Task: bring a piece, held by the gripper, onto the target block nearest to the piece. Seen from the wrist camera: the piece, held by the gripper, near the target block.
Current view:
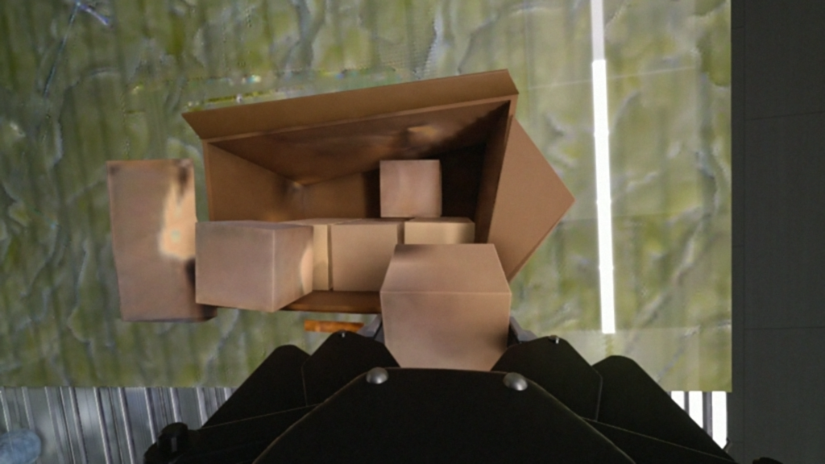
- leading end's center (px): (444, 283)
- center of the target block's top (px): (438, 257)
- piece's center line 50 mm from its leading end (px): (444, 335)
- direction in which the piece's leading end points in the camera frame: [0.09, -0.38, 0.92]
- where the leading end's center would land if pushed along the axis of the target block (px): (445, 268)
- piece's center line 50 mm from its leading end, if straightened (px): (442, 309)

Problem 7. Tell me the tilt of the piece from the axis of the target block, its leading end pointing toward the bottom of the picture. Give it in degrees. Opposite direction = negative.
-17

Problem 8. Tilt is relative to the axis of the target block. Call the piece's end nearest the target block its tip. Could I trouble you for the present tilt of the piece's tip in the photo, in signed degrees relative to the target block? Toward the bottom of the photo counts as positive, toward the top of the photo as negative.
-17°

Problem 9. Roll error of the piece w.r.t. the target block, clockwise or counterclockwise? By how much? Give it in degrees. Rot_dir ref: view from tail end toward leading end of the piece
counterclockwise, 2 degrees

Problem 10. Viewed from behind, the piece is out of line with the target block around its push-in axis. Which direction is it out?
Counterclockwise

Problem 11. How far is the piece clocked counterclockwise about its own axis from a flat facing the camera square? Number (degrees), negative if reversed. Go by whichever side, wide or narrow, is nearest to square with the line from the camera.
0

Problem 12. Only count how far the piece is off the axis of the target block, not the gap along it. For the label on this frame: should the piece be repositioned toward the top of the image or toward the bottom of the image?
Top

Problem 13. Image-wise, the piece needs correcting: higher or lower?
Higher

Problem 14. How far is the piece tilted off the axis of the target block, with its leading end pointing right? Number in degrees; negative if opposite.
-1
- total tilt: 17 degrees
